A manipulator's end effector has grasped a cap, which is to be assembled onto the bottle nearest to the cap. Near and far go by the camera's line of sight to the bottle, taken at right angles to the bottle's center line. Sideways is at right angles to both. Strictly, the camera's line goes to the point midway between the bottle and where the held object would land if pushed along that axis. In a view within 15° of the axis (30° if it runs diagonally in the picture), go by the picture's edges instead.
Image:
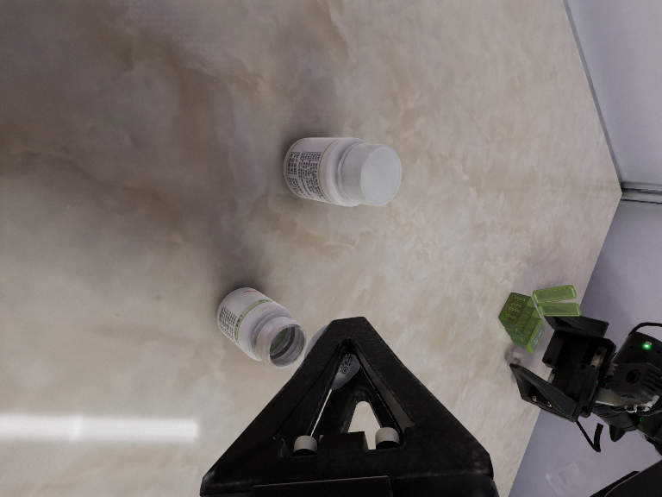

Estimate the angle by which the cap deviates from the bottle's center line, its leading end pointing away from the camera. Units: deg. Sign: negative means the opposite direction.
-4

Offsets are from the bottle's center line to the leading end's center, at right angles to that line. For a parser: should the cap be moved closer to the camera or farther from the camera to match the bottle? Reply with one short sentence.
It should be moved closer to the camera.

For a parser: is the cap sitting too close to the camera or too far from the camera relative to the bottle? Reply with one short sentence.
It is too far from the camera.
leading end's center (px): [326, 350]
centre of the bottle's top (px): [287, 346]
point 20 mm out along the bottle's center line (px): [313, 366]
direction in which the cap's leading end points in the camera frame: [-0.67, -0.26, 0.70]

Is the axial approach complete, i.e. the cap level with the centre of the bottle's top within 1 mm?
no
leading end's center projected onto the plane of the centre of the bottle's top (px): [302, 333]
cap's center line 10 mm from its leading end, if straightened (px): [341, 360]
